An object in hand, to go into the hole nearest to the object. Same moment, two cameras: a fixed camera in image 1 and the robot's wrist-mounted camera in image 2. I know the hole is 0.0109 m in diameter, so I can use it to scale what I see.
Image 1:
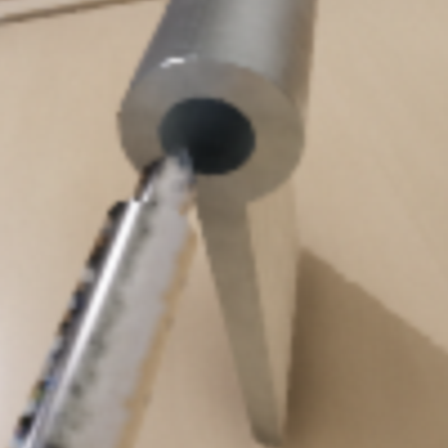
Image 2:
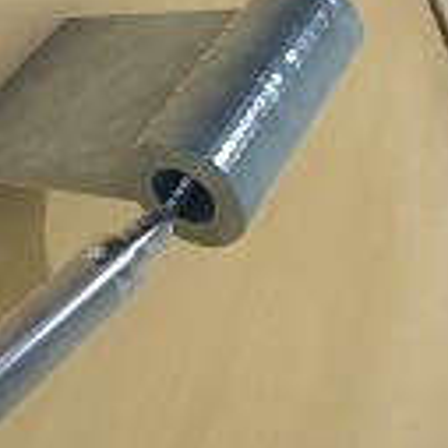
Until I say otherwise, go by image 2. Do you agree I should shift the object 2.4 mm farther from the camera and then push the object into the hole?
No. Swing the object's tail end 10 degrees right, pivoting on its leading end. Then make that move, and slide it straight in.
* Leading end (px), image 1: x=181, y=149
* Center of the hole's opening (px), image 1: x=205, y=137
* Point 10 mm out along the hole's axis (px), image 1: x=190, y=190
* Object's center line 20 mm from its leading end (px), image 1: x=126, y=296
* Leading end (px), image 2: x=174, y=211
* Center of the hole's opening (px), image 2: x=183, y=196
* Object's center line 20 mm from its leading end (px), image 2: x=83, y=294
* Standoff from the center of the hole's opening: 4.9 mm
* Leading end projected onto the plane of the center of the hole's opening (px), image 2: x=189, y=189
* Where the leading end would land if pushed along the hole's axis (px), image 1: x=188, y=125
